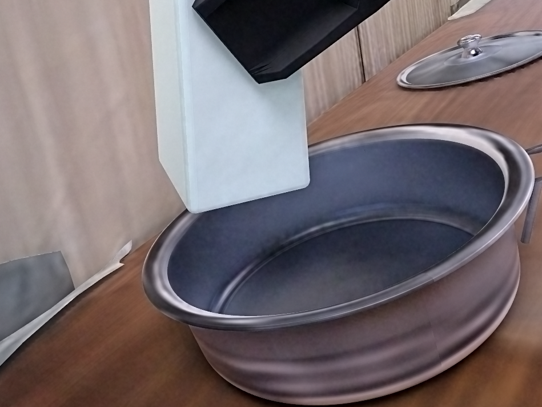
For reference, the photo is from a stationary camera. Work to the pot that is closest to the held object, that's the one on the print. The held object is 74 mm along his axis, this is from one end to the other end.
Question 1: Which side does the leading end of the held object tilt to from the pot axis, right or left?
Left
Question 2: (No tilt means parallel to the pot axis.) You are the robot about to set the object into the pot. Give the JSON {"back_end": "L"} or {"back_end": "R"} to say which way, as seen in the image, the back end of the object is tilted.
{"back_end": "R"}
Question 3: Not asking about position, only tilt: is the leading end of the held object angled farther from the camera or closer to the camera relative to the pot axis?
Farther
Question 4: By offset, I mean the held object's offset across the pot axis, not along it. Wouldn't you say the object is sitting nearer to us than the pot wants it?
No
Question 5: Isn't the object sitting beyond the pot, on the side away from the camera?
Yes
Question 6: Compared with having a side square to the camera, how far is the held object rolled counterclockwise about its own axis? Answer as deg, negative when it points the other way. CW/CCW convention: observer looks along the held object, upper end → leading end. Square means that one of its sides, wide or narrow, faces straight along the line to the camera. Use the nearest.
18
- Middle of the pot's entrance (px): (319, 201)
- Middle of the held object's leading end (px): (231, 174)
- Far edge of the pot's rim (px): (292, 153)
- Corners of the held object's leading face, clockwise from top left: (158, 162), (263, 141), (312, 188), (190, 218)
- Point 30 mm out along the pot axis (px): (283, 94)
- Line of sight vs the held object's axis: 62°
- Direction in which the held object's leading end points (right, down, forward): [0.04, 0.86, 0.51]
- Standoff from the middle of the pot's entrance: 11 mm
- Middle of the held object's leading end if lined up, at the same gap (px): (307, 163)
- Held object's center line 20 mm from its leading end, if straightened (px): (204, 108)
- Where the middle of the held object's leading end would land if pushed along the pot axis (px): (244, 209)
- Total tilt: 19°
